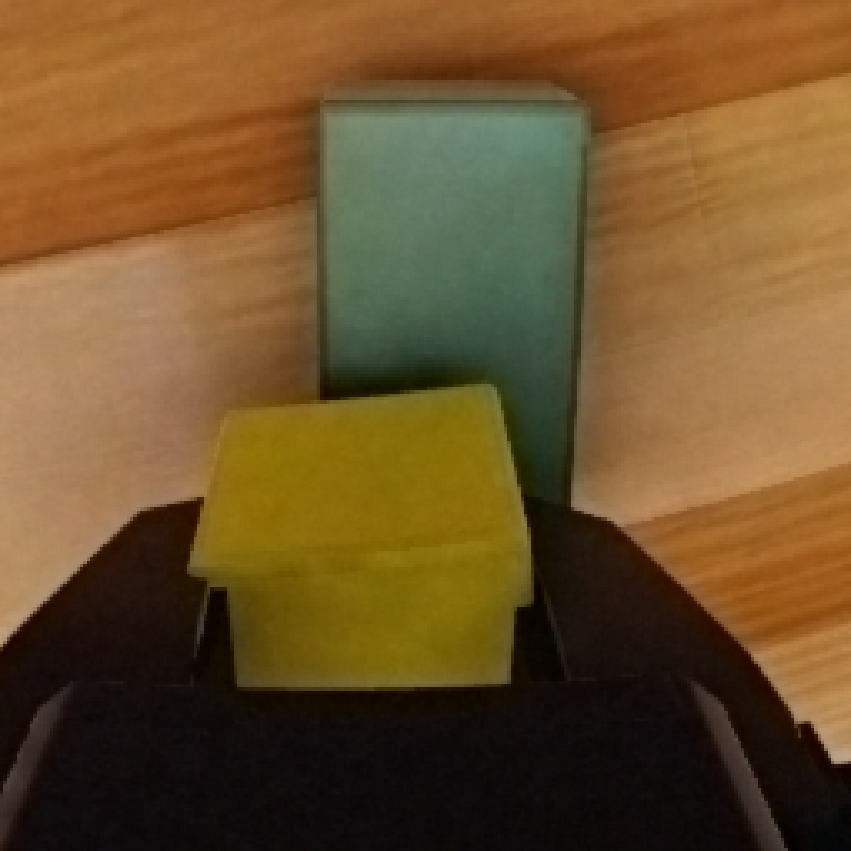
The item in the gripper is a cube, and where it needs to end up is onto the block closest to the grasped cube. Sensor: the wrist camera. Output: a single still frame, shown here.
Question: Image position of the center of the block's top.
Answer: (451, 373)
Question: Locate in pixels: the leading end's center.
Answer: (375, 506)
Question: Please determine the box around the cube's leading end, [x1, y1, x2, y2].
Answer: [222, 375, 512, 616]
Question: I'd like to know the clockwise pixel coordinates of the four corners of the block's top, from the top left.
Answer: (314, 100), (593, 101), (565, 601), (319, 604)
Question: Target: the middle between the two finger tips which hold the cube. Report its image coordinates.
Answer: (378, 601)
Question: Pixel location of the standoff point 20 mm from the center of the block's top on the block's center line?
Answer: (463, 445)
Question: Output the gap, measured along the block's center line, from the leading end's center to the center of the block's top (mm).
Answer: 4.3 mm
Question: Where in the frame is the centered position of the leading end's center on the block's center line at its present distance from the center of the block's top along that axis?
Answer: (453, 387)
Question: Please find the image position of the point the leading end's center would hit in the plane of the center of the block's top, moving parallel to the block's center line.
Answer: (375, 489)
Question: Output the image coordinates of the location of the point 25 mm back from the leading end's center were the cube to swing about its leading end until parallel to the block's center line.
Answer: (373, 627)
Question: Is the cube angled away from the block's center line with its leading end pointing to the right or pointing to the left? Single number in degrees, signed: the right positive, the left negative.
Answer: 0
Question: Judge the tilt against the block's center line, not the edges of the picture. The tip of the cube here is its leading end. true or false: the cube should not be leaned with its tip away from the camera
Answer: false
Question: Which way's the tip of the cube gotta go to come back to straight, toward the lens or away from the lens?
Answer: Away
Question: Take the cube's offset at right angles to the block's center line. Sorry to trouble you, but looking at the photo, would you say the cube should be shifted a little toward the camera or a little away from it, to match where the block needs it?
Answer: toward
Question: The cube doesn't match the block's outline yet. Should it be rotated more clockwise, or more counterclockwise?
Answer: It should be rotated more clockwise.
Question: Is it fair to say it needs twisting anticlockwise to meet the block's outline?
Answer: No
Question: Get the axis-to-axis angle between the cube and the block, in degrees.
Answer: 8 degrees
